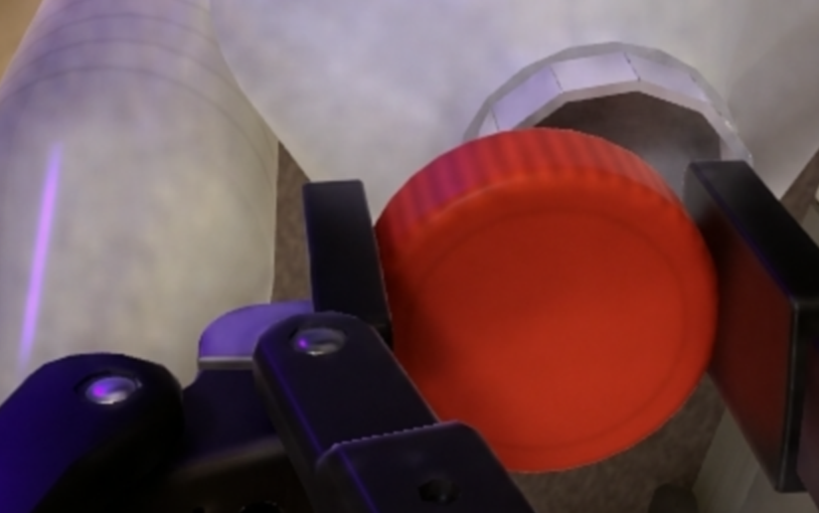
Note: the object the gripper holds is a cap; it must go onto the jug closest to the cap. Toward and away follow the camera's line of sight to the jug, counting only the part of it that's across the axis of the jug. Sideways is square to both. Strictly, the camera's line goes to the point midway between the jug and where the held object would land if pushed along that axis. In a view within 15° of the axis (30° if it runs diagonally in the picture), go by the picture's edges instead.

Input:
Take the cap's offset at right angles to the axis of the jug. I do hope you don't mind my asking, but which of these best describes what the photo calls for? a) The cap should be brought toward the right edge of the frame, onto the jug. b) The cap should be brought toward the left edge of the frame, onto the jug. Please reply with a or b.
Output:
a
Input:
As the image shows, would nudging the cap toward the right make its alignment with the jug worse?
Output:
No
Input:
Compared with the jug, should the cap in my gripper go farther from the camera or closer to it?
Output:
It should go closer to the camera.
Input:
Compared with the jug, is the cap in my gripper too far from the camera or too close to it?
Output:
It's too far from the camera.
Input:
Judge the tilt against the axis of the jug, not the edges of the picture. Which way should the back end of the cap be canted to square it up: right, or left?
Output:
It should be canted left.
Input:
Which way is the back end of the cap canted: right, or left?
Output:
It's canted right.
